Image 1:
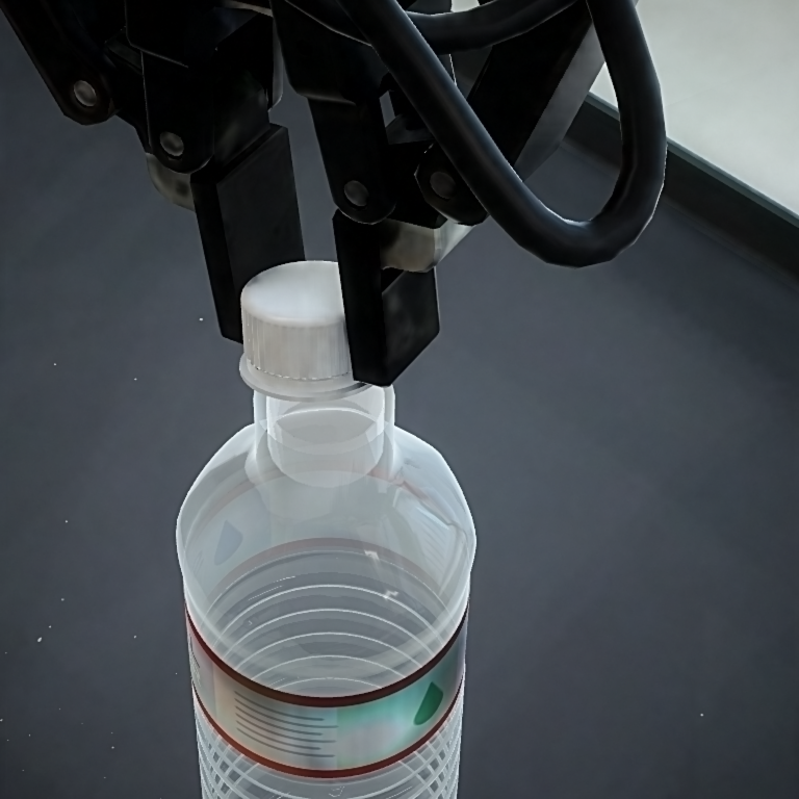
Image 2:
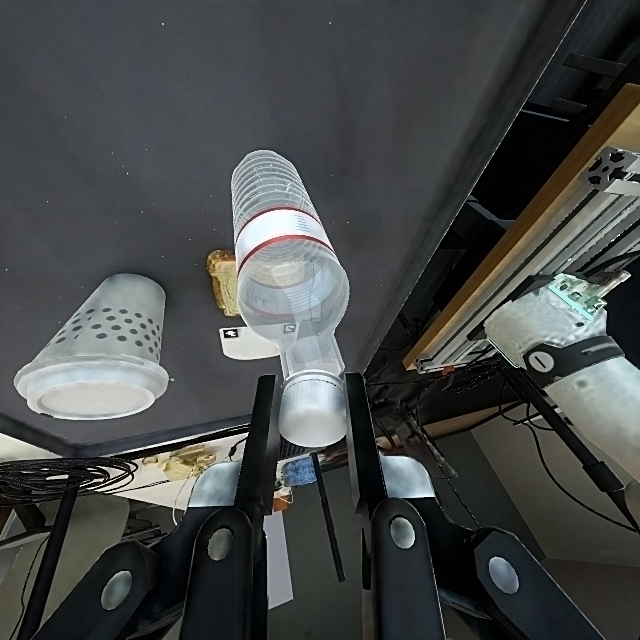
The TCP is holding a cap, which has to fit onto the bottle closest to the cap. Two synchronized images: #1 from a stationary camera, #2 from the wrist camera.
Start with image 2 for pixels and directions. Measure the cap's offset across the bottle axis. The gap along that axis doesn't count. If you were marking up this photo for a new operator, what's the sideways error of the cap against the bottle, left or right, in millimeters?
Left, 2.8 mm
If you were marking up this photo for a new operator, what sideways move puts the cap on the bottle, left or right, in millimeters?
Right, 2.8 mm
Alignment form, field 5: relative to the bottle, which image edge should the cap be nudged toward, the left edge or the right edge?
Right edge
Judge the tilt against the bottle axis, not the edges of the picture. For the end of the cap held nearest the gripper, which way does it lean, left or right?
left
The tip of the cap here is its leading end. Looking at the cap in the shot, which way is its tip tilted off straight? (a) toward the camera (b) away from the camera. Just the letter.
b
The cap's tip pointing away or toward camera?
away
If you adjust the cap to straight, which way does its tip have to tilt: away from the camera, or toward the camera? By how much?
Toward the camera, 18.9 degrees
